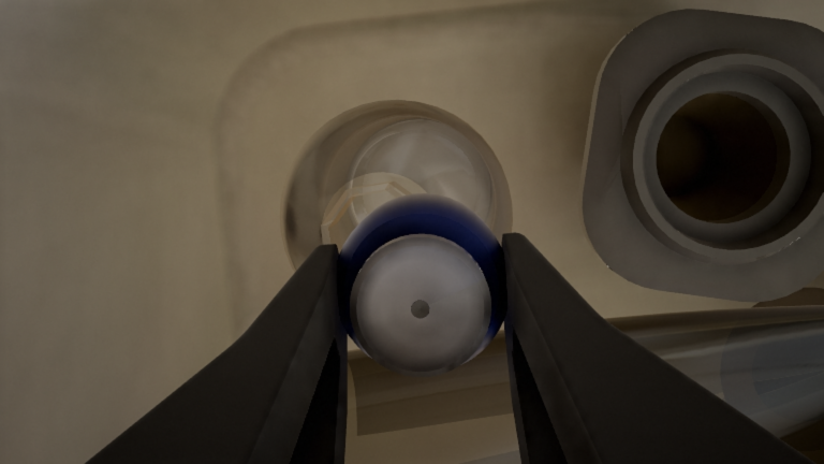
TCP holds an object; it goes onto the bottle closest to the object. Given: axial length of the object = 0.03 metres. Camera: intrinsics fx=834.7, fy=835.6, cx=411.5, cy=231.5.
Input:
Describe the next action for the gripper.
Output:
Move the object 9.3 mm to the left and 3.8 mm toward the top of the picture. Then slide it straight on.
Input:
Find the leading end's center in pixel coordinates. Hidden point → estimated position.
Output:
[422, 273]
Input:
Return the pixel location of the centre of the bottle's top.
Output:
[376, 239]
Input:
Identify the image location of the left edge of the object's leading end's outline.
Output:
[342, 273]
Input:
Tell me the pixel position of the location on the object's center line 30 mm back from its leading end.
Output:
[420, 309]
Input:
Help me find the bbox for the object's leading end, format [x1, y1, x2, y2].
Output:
[342, 193, 503, 352]
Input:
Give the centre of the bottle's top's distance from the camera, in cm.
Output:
15.5 cm
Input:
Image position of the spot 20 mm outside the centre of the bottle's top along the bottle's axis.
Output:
[364, 251]
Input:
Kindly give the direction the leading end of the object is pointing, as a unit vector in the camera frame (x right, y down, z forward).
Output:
[0.02, -0.10, 0.99]
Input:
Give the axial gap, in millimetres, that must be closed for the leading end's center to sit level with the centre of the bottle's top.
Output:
Hard to tell when looking along the axis: about 5 to 21 mm. A side view would settle it.
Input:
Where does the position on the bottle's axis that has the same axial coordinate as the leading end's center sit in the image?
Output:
[365, 250]
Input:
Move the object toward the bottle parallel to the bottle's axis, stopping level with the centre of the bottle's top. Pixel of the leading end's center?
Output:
[426, 259]
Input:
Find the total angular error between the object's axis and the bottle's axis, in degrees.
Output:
2°
